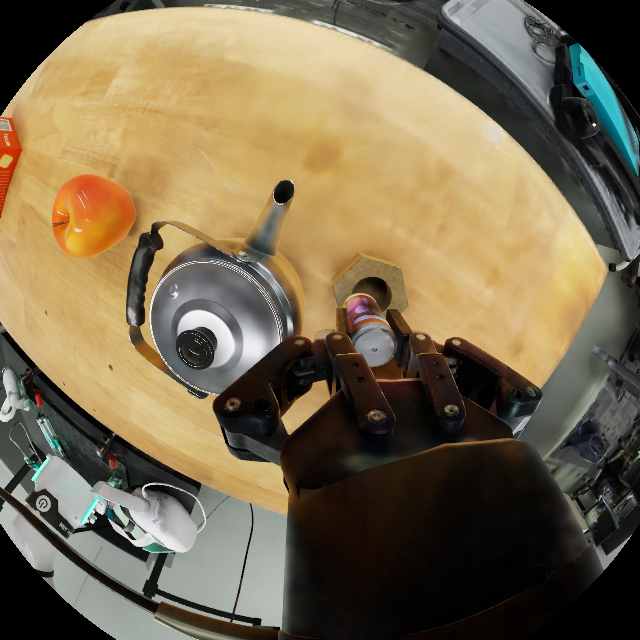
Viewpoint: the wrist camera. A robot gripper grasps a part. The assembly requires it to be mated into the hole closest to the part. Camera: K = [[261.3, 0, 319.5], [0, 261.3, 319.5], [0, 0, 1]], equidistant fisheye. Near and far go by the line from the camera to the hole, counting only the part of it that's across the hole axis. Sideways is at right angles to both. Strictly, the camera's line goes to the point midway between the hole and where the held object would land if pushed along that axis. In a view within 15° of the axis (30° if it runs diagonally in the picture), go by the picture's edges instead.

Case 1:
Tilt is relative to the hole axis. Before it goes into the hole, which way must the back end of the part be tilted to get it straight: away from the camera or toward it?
The back end must be tilted 5° toward the camera.
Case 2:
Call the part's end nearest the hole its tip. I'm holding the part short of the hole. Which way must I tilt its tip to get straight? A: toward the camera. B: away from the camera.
B
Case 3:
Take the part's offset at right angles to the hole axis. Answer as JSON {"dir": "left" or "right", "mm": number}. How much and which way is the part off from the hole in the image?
{"dir": "left", "mm": 12}
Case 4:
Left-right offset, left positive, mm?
12 mm
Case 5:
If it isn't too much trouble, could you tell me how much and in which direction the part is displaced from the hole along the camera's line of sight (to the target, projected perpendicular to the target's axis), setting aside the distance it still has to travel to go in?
4 mm away from the camera
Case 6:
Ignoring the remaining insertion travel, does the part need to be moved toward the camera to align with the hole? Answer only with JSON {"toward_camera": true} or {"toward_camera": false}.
{"toward_camera": true}
